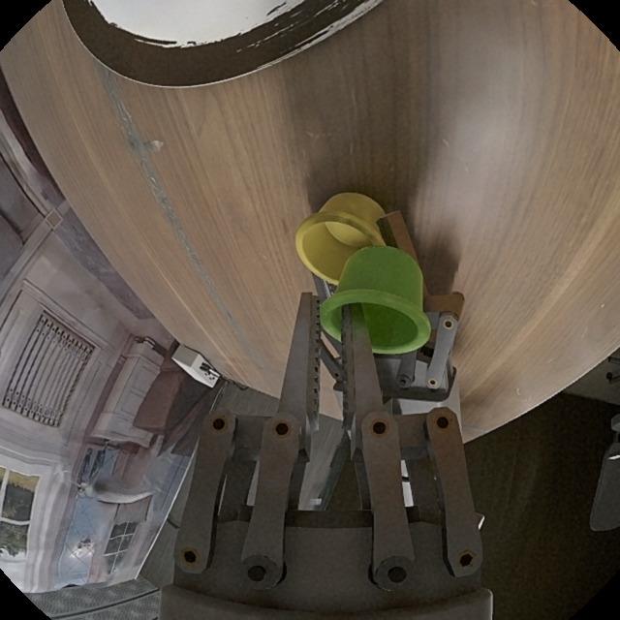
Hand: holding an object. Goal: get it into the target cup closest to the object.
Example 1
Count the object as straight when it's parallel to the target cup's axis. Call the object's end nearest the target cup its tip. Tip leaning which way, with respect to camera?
Toward the camera.
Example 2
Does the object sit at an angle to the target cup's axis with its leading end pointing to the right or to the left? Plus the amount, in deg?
left, 5 degrees
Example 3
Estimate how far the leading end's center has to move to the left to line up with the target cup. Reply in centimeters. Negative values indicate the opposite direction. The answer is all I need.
2.53
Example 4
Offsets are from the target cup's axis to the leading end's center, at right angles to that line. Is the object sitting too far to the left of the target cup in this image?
No
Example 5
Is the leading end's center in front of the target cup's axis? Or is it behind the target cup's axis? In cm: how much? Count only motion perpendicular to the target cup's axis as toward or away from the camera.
in front, 1.07 cm
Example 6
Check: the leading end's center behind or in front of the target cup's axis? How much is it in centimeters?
in front, 1.07 cm
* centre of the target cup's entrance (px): (339, 255)
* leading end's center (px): (384, 270)
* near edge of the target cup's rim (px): (347, 225)
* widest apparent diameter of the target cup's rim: 80 px
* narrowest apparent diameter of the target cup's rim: 55 px
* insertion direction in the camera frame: [0.37, -0.78, 0.51]
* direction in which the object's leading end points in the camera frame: [0.28, -0.83, 0.48]
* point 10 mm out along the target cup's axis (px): (333, 267)
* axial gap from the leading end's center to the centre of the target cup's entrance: 0.92 cm
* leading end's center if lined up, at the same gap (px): (333, 266)
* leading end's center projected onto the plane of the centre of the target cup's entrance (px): (387, 258)
